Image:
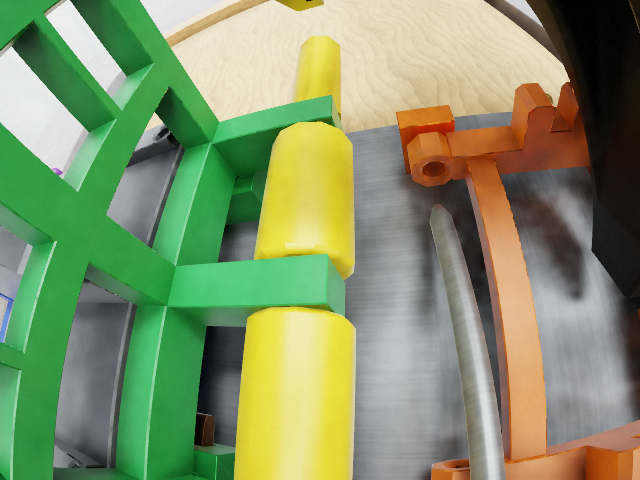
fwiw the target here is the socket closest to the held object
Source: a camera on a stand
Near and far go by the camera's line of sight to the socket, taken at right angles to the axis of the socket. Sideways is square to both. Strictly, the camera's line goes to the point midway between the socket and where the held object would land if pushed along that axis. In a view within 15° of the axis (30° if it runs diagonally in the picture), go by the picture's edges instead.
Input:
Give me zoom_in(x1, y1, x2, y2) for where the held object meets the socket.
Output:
zoom_in(300, 110, 480, 290)
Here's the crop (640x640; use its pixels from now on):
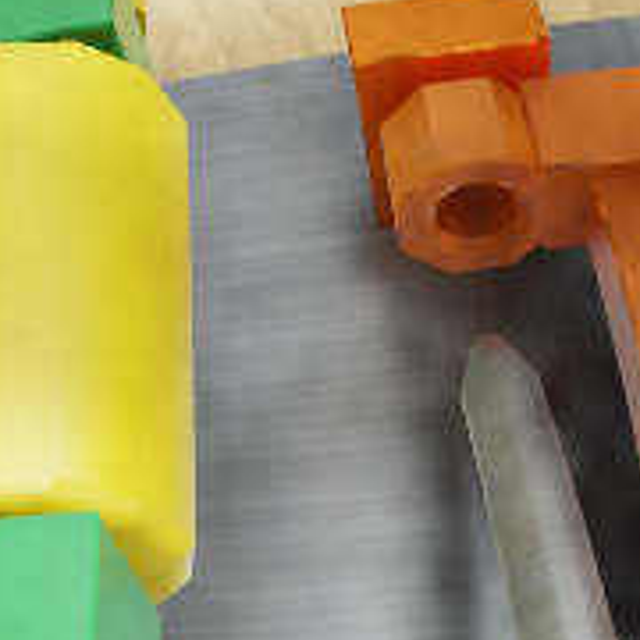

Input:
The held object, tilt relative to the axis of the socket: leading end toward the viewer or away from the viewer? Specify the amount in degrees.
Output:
away, 14 degrees

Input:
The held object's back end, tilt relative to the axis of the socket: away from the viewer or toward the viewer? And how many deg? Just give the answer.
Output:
toward, 14 degrees

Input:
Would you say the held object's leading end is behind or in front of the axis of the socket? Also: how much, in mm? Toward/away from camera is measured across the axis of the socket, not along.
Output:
behind, 3 mm

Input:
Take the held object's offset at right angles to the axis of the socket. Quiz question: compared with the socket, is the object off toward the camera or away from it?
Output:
Away from it

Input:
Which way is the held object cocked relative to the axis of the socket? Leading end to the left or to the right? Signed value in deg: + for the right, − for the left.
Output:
-5

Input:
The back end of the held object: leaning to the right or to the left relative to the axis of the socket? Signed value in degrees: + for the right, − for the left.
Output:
5

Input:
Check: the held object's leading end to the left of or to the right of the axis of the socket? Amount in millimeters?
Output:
left, 1 mm

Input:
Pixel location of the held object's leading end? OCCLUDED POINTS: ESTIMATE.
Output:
(487, 345)

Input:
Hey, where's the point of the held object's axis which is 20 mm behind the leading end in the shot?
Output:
(545, 552)

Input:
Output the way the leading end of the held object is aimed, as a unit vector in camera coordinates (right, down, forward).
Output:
[0.06, -0.73, 0.68]

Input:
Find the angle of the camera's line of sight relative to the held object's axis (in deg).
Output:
43 degrees

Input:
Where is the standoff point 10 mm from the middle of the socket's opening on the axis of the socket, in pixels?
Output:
(500, 324)

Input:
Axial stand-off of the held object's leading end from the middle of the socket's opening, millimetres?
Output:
9 mm

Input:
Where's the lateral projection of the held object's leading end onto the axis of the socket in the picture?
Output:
(498, 317)

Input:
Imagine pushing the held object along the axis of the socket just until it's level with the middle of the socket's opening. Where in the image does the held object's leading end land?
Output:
(468, 248)

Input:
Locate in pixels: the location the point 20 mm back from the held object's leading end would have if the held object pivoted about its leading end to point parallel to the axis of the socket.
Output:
(525, 592)
